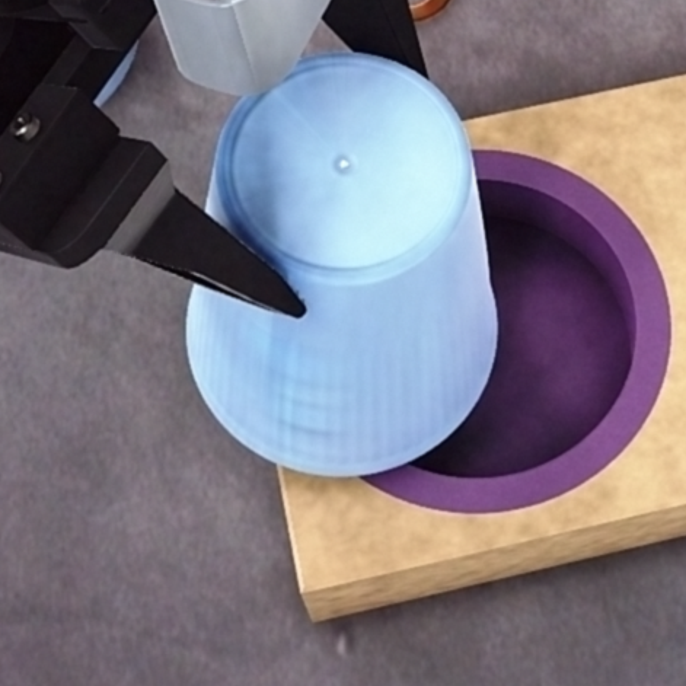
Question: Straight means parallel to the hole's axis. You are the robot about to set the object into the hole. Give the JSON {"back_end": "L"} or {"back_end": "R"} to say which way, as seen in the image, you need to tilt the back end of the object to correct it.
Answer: {"back_end": "L"}

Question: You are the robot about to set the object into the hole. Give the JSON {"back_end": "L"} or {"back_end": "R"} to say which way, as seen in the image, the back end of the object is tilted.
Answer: {"back_end": "R"}

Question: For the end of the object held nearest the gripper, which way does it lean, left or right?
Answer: right

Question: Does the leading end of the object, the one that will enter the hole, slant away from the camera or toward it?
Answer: away

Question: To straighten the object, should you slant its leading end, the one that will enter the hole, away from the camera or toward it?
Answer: toward

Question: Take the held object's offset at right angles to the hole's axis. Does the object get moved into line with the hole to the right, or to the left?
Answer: right
